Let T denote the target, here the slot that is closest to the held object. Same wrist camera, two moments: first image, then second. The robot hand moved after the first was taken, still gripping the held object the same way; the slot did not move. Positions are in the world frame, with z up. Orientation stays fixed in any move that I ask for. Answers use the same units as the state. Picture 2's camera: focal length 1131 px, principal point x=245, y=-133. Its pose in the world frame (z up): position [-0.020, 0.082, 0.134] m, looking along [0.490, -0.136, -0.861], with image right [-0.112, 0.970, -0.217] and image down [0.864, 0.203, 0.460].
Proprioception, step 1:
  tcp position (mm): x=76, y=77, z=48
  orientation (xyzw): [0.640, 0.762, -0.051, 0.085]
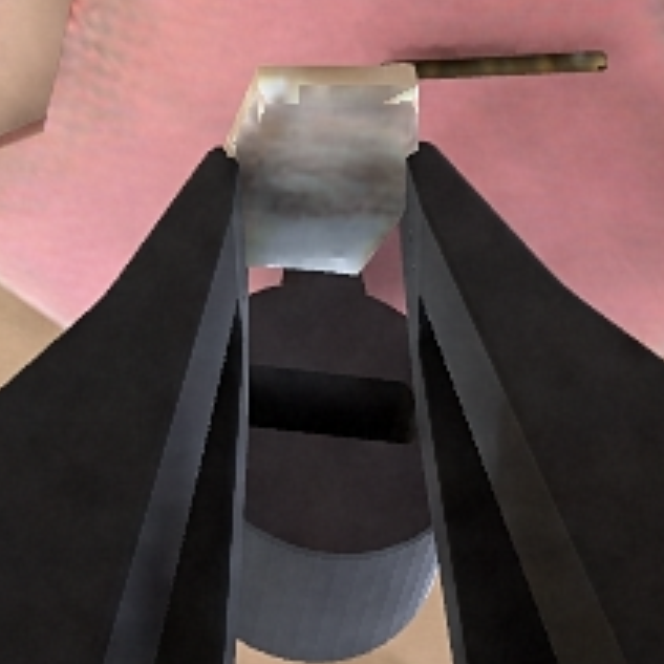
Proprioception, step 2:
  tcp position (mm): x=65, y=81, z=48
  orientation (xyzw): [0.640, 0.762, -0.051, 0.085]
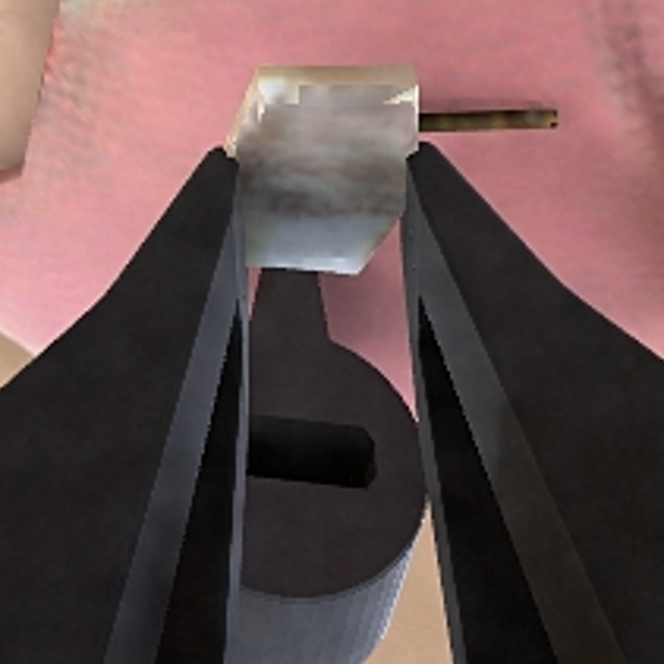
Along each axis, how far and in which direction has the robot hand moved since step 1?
x=-11, y=4, z=0
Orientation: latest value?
[0.640, 0.762, -0.051, 0.085]
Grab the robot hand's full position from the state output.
x=65, y=81, z=48
